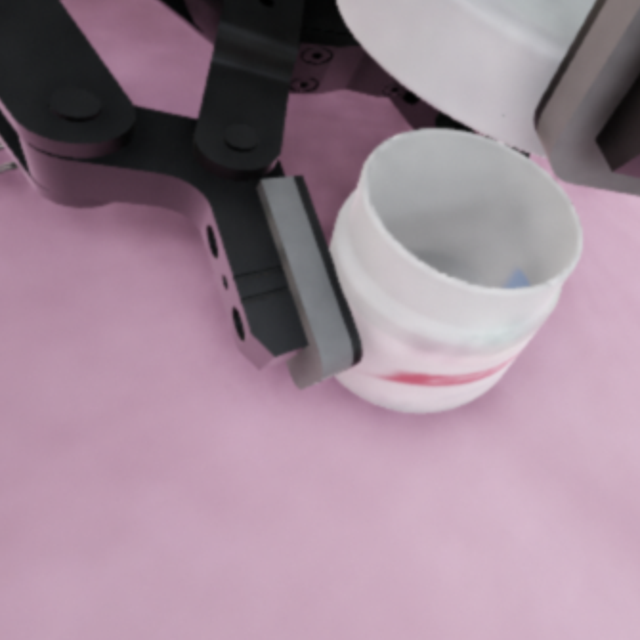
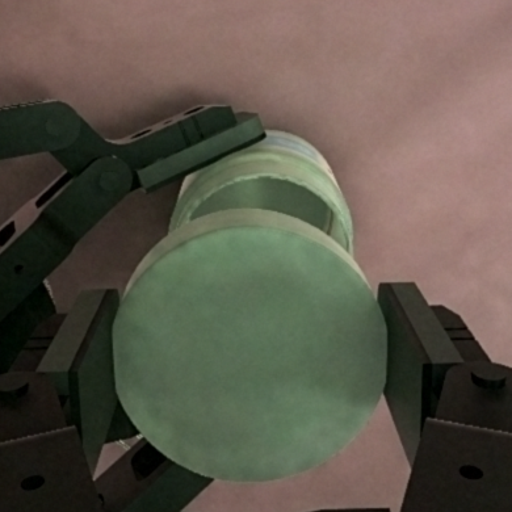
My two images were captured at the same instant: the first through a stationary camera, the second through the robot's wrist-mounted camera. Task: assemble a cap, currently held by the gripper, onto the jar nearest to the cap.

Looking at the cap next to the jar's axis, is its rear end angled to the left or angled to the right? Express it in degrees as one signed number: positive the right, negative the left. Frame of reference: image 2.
-0.5

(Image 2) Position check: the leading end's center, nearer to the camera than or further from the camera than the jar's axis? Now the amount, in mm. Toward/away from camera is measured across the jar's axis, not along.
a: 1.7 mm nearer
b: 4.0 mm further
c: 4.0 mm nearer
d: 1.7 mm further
b

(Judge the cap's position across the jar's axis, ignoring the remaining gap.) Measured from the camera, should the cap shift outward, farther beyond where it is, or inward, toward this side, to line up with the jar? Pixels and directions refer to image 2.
Inward

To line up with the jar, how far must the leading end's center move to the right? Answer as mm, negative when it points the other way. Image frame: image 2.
3.5
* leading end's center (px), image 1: (522, 62)
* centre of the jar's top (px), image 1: (487, 199)
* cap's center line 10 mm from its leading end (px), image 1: (547, 8)
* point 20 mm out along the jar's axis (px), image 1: (526, 123)
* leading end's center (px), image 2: (248, 330)
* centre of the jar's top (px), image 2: (260, 260)
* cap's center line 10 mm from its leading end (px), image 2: (247, 353)
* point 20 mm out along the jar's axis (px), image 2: (262, 293)
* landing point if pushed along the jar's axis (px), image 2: (247, 275)
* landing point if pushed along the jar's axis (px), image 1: (465, 184)

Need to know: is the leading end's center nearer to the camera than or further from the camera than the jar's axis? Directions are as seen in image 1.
further

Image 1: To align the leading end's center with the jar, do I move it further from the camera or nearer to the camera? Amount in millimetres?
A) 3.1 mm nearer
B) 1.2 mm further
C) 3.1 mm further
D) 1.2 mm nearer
D
